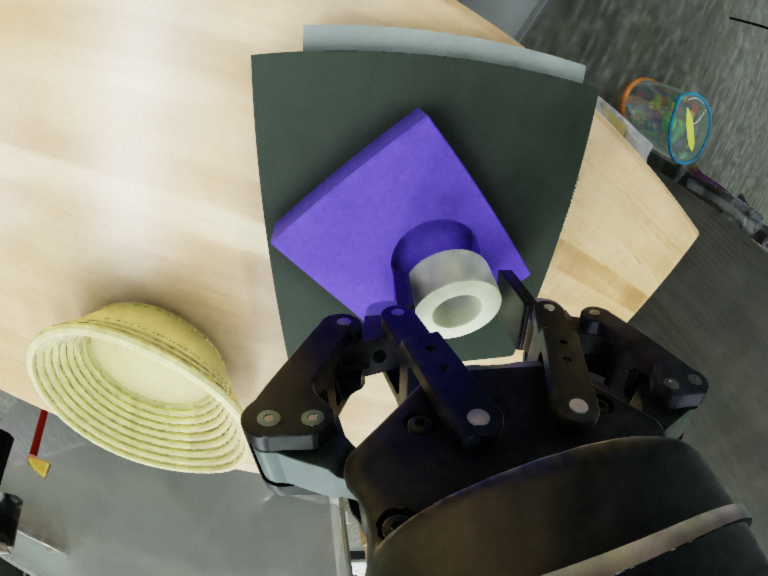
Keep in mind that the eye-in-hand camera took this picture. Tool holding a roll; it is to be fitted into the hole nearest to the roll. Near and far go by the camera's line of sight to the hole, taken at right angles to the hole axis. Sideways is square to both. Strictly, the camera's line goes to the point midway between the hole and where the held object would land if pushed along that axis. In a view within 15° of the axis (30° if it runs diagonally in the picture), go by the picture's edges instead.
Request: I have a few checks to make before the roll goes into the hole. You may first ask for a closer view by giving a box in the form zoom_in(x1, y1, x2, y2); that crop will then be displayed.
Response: zoom_in(360, 160, 530, 330)
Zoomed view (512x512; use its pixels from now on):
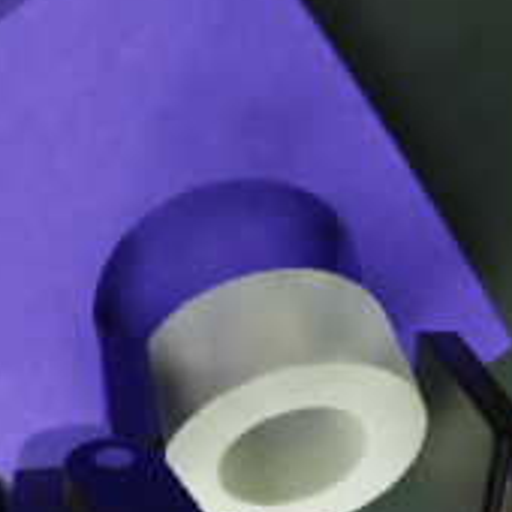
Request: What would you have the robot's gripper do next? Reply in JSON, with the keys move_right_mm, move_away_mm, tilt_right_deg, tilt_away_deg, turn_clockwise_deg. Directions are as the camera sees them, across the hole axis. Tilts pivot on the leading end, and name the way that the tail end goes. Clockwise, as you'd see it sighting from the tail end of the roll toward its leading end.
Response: {"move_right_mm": -0.5, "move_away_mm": -8.2, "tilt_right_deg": 4, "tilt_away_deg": -9, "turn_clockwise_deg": 0}
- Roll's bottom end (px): (262, 364)
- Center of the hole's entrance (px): (231, 301)
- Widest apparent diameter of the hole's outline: 276 px
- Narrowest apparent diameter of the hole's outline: 221 px
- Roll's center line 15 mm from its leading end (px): (286, 435)
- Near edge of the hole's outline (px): (181, 192)
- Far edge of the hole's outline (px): (273, 395)
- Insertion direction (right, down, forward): [-0.13, -0.62, 0.78]
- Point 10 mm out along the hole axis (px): (246, 337)
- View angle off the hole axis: 38 deg
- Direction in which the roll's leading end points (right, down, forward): [-0.14, -0.74, 0.65]
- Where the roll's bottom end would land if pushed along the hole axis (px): (250, 335)
